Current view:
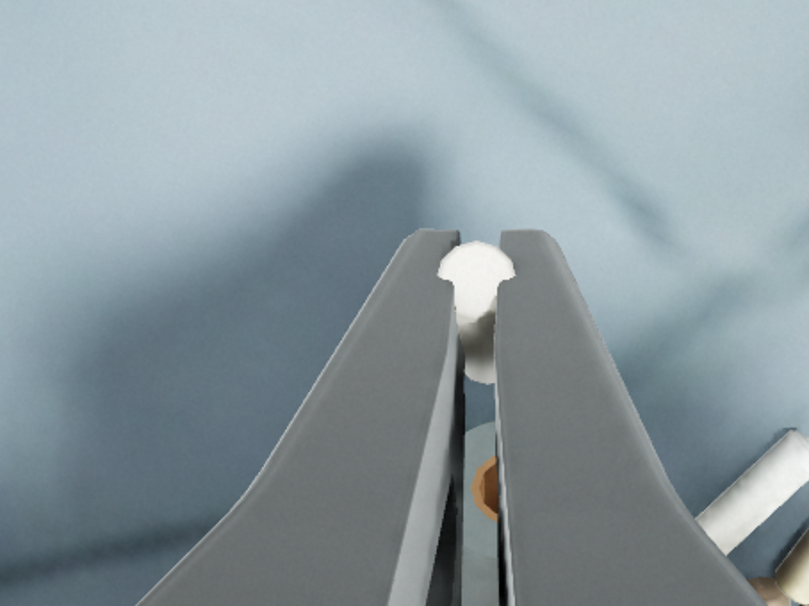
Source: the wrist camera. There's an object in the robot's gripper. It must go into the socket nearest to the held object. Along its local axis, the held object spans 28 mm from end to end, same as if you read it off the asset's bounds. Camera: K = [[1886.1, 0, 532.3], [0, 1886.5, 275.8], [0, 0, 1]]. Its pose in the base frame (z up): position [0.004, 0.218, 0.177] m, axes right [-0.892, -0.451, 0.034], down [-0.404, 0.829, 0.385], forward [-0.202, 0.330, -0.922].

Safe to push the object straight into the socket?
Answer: Not yet. Tilt the object's tail end 27° to the far side, pivoting on its leading end. Shift the object 2.0 mm right and 2.8 mm to the far side. Then push it straight in.
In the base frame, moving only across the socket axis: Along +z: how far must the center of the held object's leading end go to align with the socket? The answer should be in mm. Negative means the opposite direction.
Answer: -2.4
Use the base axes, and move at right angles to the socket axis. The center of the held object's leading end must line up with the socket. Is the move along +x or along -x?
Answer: -x
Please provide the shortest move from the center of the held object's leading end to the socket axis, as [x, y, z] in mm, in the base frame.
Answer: [-1.3, -2.1, -2.4]
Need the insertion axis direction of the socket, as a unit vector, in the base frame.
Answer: [-0.39, 0.78, -0.49]
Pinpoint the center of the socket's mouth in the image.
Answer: [514, 487]
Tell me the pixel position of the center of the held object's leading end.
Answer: [488, 353]
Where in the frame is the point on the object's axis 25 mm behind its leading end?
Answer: [477, 288]
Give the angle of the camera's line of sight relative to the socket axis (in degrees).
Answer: 32°
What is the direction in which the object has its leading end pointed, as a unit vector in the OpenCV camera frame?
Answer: [0.00, 0.19, 0.98]
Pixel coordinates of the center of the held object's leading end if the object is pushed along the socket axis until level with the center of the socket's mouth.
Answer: [488, 517]
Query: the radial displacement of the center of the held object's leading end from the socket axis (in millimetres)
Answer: 3.4 mm
